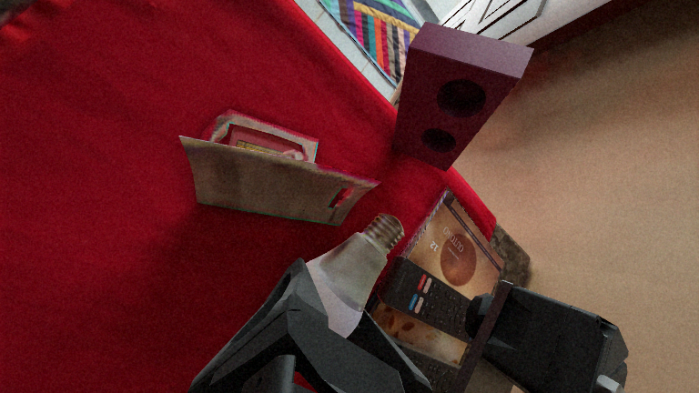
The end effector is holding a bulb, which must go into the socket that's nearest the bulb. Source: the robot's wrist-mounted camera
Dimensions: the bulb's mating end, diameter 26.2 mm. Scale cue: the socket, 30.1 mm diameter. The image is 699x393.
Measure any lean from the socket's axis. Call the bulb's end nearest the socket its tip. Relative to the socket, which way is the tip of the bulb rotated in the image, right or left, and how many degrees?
Right, 14 degrees
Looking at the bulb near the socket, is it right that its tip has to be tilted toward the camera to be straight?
No
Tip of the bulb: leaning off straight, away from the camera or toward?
Toward
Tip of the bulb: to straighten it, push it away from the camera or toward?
Away
